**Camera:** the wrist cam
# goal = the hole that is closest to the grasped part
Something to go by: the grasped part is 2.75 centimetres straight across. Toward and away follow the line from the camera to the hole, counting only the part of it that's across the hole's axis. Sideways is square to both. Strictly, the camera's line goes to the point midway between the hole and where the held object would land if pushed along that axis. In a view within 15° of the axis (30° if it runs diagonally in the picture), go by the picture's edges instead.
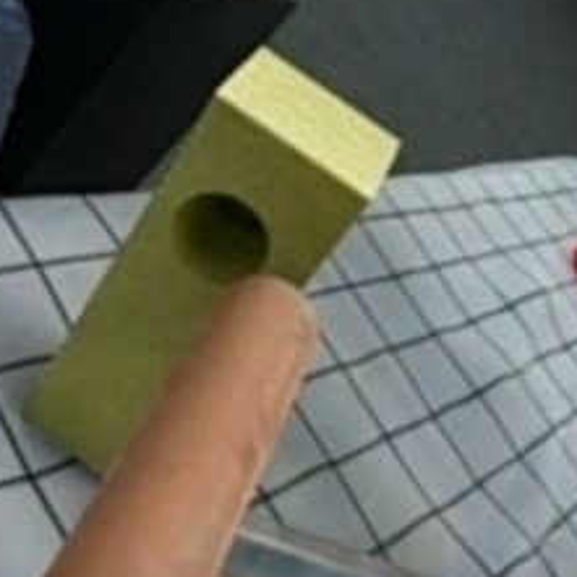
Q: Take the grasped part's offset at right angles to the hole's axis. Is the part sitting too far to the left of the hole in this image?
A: No
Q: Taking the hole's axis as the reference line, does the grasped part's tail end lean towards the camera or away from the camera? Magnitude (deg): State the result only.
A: 1° away
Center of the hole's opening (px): [219, 240]
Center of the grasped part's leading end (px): [267, 321]
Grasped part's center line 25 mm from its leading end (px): [237, 377]
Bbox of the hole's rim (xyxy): [170, 192, 269, 286]
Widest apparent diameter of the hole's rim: 104 px
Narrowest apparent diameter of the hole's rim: 87 px
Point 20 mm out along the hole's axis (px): [194, 273]
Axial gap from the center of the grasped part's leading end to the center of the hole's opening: 27.3 mm
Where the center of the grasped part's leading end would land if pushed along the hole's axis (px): [295, 271]
